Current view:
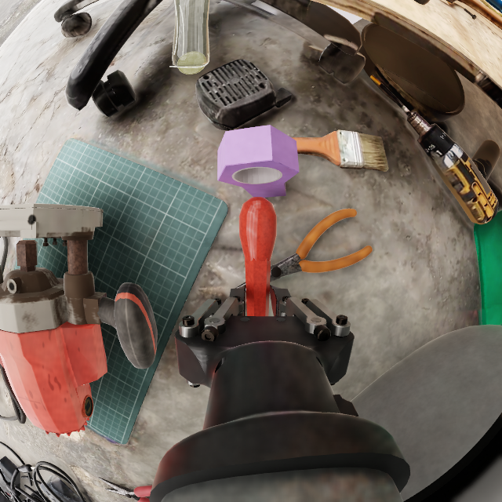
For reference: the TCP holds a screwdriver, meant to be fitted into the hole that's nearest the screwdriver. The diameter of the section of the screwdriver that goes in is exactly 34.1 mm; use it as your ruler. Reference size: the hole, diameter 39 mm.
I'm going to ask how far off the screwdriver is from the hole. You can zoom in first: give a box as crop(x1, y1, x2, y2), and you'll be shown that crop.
crop(70, 130, 300, 360)
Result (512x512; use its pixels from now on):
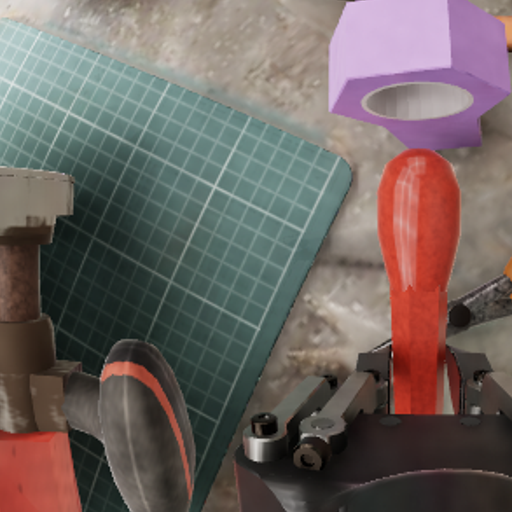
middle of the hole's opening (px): (417, 102)
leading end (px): (418, 152)
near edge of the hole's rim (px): (416, 83)
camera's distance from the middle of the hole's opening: 21.7 cm
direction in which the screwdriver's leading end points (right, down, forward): [0.00, -1.00, 0.04]
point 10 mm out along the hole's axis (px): (418, 127)
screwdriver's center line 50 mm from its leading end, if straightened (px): (422, 272)
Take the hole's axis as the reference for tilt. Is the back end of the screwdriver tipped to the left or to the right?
left
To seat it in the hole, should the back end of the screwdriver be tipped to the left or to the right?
right
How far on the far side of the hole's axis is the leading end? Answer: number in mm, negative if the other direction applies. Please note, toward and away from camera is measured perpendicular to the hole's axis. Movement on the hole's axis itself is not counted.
23.7
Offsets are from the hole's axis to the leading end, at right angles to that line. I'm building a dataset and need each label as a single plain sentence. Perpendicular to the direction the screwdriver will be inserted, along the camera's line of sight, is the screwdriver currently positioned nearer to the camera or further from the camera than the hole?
It is positioned further from the camera.
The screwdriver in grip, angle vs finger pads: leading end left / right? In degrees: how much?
left, 0.7°
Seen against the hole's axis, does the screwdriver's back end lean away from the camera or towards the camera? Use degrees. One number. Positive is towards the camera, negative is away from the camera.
-0.6
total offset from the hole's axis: 23.7 mm
